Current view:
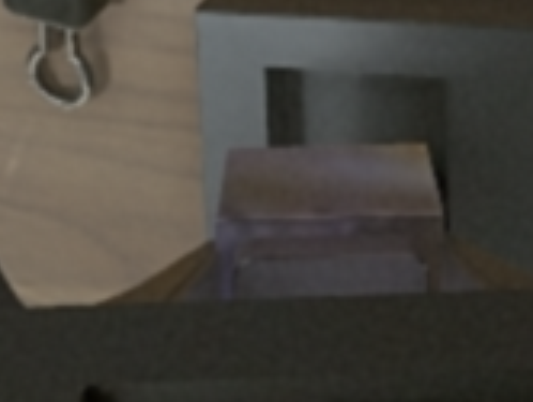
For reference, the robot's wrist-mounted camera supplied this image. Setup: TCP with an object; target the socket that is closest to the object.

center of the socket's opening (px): (355, 160)
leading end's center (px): (327, 240)
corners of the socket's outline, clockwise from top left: (264, 66), (445, 78), (450, 257), (271, 237)
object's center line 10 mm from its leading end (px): (329, 281)
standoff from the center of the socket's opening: 23.9 mm
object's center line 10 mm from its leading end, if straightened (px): (313, 280)
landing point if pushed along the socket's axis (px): (355, 162)

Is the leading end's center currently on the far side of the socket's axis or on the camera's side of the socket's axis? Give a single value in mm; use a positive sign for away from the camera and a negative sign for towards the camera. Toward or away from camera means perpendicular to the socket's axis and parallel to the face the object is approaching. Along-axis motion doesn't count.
0.4

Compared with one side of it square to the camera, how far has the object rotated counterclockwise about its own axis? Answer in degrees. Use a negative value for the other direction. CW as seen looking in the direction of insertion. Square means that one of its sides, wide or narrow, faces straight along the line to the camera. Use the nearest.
-1

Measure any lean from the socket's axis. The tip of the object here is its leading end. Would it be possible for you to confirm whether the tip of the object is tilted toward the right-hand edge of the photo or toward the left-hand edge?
It is tilted toward the left-hand edge.

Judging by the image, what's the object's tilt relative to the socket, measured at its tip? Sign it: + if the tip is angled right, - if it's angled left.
-13°

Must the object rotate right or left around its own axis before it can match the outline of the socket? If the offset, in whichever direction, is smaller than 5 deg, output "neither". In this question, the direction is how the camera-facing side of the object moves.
neither
